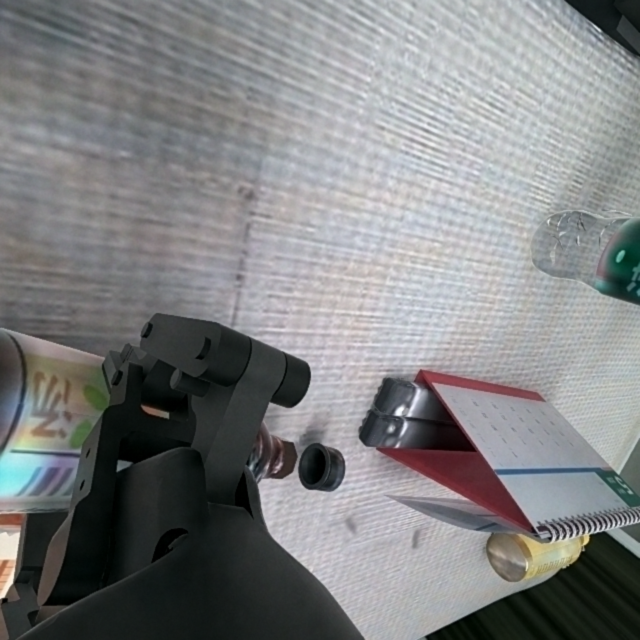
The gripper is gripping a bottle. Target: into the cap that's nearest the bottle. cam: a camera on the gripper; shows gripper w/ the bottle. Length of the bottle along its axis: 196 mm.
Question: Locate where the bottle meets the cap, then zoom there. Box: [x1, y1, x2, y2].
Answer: [210, 400, 350, 540]
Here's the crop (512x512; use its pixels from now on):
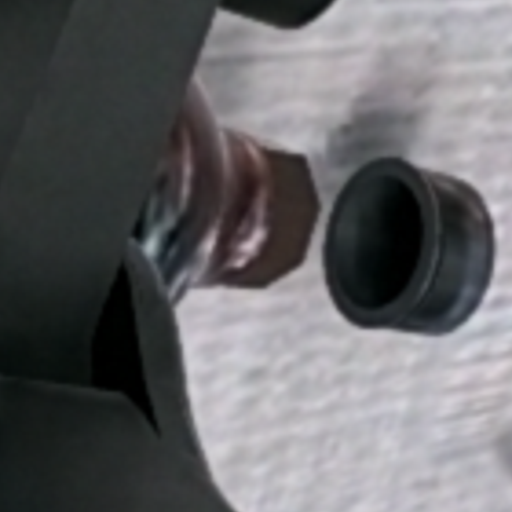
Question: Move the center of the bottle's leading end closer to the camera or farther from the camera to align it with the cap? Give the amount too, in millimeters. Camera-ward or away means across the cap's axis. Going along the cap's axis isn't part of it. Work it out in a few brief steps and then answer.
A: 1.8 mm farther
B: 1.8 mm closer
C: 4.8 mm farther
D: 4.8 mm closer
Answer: Leading end at (266, 213), cap at (377, 241)
Gap along the axis ≈ 29.2 mm
Pushed straight in, it lands at (384, 239)
Its miss has a component of 6.5 px closer to the camera
Scale that way ≈ 3.59 px/mm
Offset = 6.5 / 3.59 = 1.8 mm
Answer: A
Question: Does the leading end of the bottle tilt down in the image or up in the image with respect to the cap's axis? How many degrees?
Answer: 3° up
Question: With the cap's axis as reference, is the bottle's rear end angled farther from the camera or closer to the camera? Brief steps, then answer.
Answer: If it were straight, the bottle would be seen about 52° from end-on
It's seen about 43° from end-on
Its rear end leans 52 - 43 = 9° closer to the camera, so its leading end points farther from the camera
Answer: Closer
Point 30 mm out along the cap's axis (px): (255, 214)
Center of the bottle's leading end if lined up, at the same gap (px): (259, 214)
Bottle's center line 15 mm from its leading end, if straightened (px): (198, 198)
